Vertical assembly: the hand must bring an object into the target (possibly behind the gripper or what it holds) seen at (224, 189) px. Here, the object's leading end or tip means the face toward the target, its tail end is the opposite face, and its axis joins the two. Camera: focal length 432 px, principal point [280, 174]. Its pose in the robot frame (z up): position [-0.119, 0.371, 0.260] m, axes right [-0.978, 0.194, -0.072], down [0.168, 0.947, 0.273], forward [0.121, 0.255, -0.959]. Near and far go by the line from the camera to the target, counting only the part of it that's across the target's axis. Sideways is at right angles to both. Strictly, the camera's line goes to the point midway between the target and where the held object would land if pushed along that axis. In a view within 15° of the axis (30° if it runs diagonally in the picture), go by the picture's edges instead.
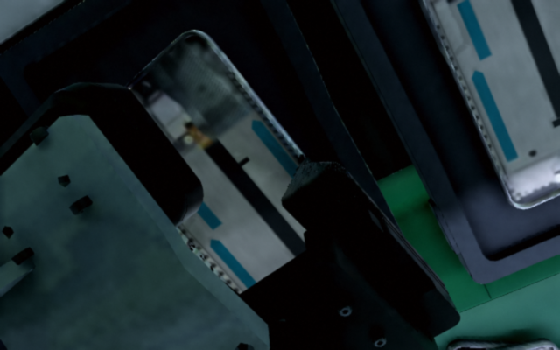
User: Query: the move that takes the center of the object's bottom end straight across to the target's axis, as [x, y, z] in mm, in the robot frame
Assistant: [22.4, -2.4, 0.0]
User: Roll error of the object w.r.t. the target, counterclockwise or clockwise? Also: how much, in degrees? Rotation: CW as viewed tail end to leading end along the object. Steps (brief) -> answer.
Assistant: Across its leading end, its midline runs from [139, 76] to [352, 326]
Matched to the target, that would run from [163, 58] to [329, 337]
So it's rolled about 10° counterclockwise
So: Counterclockwise, 10°
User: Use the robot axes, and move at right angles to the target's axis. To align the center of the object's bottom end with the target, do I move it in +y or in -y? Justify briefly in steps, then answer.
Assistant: Move right ≈ -19.2 mm, along [-0.79, 0.61, 0.00]
Move away from the camera ≈ 11.8 mm, along [0.61, 0.79, 0.00]
y: -19.2 × 0.61 + 11.8 × 0.79 = -2.4 mm
So: -y
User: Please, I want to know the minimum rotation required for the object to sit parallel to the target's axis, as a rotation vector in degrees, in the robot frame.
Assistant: [3, -2, 0]
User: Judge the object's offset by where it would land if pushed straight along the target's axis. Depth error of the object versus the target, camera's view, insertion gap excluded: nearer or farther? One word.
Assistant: nearer
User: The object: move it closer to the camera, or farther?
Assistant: Farther
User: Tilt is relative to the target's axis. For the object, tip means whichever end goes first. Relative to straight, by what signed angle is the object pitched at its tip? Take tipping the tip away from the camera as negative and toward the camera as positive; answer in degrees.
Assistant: +4°
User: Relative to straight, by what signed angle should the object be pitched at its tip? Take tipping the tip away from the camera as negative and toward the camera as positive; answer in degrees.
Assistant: -4°
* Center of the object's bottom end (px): [254, 210]
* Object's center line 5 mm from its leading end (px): [252, 214]
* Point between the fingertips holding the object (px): [252, 210]
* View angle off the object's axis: 25°
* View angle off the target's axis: 21°
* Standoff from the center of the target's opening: 38.7 mm
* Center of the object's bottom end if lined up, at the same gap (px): [209, 213]
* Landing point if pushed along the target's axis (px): [262, 187]
